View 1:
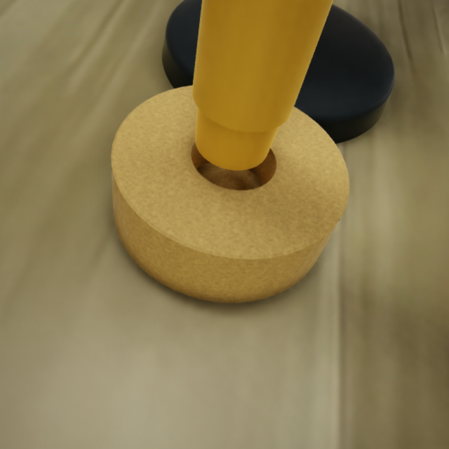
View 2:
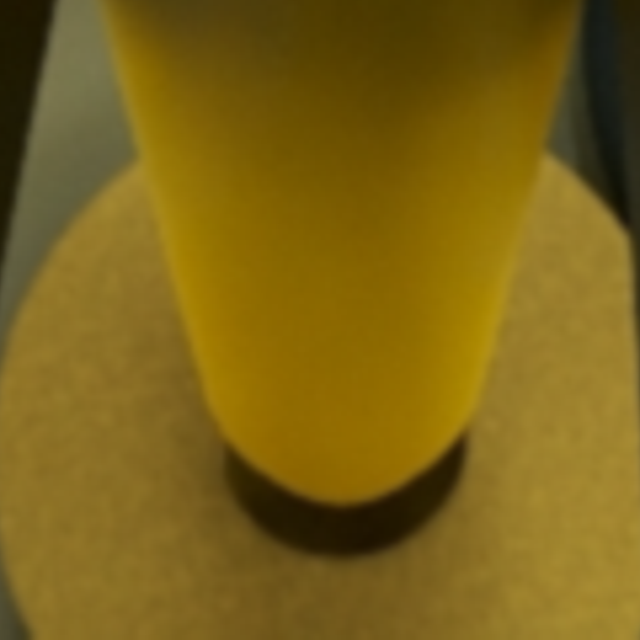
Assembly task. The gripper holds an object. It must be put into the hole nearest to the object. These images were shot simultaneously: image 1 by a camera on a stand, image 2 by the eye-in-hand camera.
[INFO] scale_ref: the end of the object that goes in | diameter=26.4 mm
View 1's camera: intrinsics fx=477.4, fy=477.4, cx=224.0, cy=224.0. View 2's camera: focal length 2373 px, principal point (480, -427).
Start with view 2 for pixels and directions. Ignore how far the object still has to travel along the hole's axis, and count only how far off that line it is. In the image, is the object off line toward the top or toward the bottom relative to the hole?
Toward the top

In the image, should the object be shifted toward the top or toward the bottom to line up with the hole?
Toward the bottom
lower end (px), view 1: (231, 144)
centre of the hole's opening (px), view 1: (234, 157)
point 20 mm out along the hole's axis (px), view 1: (245, 110)
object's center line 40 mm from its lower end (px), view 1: (258, 32)
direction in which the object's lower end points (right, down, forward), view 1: [-0.16, 0.61, 0.78]
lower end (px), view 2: (344, 391)
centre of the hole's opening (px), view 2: (343, 422)
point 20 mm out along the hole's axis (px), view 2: (341, 376)
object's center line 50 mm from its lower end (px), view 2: (343, 259)
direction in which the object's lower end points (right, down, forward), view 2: [-0.05, 0.54, 0.84]
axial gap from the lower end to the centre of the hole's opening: 4.0 mm
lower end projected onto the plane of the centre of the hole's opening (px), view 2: (344, 400)
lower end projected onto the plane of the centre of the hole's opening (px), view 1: (229, 153)

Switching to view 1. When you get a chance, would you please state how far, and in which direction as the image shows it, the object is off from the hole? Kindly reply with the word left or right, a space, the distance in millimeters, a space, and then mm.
left 1.9 mm

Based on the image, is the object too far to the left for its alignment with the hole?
Yes
